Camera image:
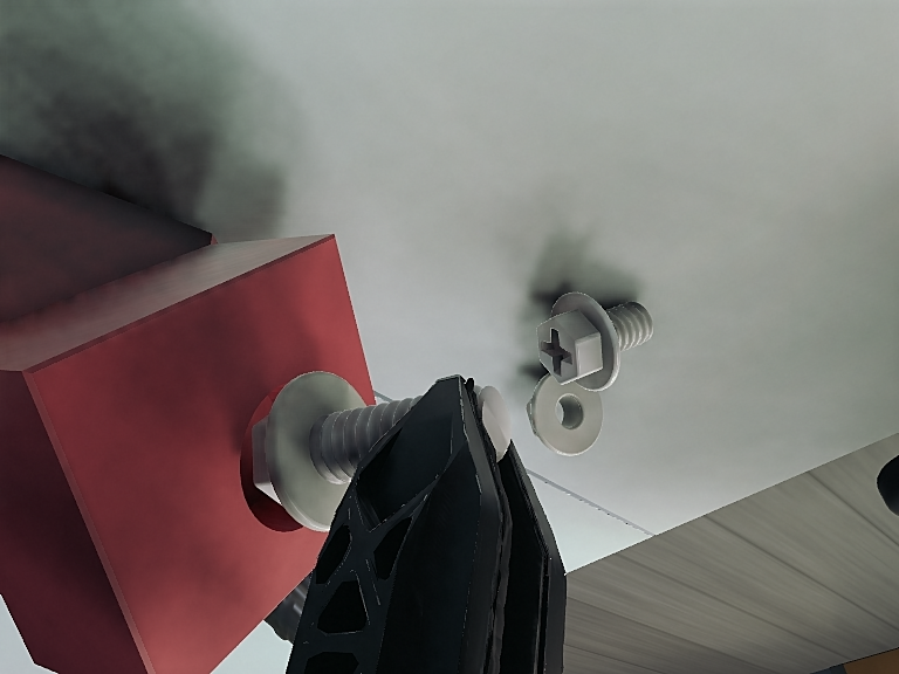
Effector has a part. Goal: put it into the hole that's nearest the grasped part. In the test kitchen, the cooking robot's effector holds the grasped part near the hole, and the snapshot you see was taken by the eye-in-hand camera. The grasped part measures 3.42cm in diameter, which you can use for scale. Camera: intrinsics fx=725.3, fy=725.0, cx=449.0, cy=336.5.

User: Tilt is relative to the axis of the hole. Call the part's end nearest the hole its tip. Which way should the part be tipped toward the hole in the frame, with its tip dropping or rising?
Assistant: rising

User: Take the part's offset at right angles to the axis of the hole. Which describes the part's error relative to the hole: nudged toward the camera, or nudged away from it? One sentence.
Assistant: It's nudged toward the camera.
